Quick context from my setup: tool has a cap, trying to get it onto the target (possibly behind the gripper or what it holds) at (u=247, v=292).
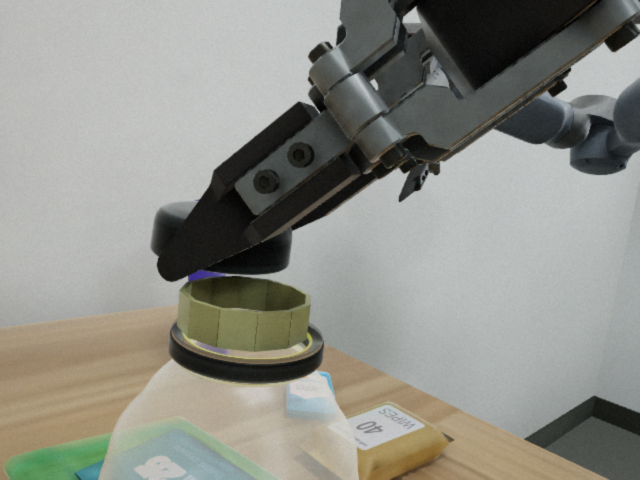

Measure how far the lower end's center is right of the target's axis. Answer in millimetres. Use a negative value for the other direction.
-8.4

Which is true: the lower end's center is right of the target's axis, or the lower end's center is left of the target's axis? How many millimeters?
8.4 mm left

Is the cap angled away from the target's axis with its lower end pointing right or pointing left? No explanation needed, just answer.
Left

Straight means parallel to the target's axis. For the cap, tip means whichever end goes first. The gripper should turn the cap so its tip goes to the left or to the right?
So the tip goes to the right.

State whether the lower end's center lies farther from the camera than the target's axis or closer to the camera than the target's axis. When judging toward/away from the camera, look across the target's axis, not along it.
Farther

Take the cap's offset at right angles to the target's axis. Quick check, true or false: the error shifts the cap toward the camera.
False

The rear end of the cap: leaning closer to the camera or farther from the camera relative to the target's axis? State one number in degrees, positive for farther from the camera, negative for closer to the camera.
-1

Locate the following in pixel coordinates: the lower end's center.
[220, 255]

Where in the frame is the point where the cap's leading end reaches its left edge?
[150, 246]

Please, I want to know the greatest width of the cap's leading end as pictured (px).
139

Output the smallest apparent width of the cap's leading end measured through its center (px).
33

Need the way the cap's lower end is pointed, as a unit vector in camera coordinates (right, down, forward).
[-0.16, 0.97, 0.18]

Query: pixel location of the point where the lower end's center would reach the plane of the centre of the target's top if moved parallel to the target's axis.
[219, 272]
